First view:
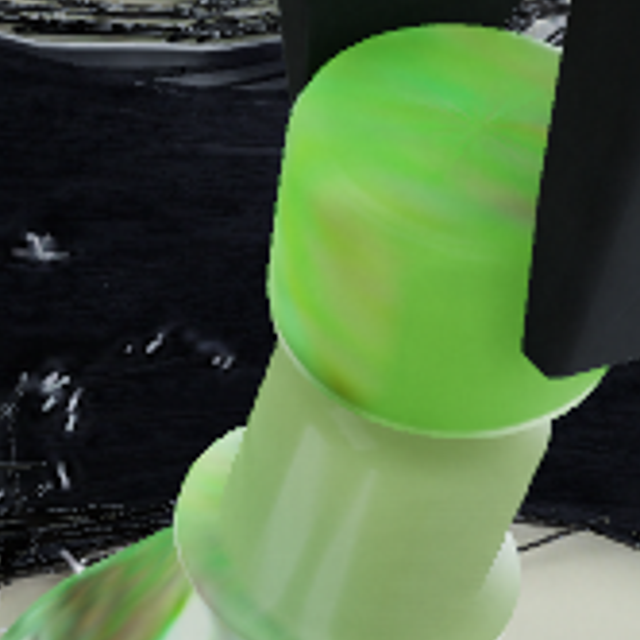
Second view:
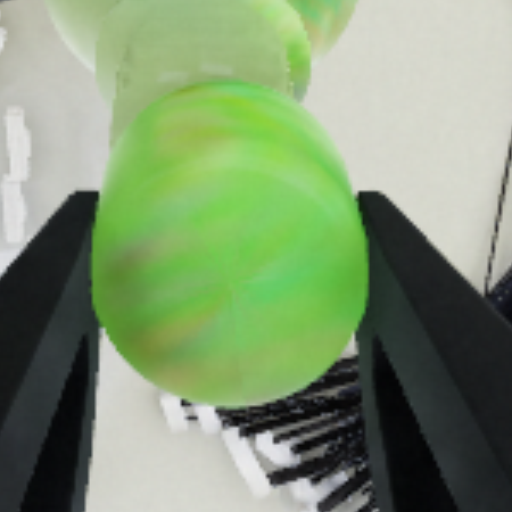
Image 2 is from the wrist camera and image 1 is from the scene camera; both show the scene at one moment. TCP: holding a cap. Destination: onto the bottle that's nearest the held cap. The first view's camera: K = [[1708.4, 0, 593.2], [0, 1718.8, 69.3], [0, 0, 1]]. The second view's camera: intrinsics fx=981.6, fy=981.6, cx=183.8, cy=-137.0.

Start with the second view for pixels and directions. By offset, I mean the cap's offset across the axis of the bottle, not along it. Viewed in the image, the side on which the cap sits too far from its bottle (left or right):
Right

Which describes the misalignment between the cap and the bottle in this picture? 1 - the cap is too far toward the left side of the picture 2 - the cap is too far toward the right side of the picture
2

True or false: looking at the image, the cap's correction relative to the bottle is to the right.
False

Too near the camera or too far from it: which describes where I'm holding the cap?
Too far from it.

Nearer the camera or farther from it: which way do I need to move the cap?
Nearer the camera.

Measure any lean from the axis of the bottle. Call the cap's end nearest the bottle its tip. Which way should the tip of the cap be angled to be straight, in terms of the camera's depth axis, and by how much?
Toward the camera, 15°

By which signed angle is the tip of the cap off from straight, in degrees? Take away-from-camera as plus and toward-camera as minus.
+15°

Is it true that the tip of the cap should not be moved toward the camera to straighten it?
No
